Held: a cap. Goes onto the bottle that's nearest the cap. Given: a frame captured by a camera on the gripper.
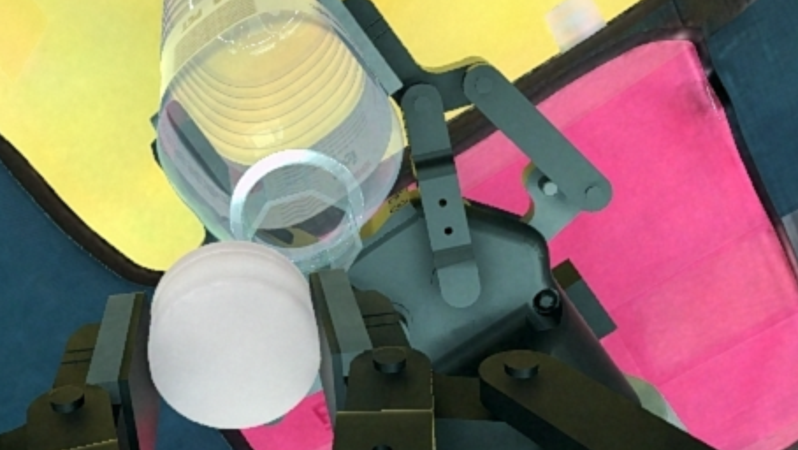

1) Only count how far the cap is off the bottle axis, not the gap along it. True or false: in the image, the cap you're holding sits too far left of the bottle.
True
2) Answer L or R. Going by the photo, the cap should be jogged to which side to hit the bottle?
R
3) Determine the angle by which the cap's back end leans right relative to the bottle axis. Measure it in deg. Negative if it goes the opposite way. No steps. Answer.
-0.9
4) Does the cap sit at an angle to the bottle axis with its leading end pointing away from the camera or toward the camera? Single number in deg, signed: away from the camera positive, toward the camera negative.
4.4
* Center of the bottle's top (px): x=303, y=243
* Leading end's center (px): x=232, y=314
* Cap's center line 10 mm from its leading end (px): x=234, y=339
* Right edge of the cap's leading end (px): x=313, y=301
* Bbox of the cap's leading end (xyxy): [150, 239, 313, 383]
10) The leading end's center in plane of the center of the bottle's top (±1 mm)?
No
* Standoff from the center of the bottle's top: 26.5 mm
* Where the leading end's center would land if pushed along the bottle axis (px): x=226, y=248
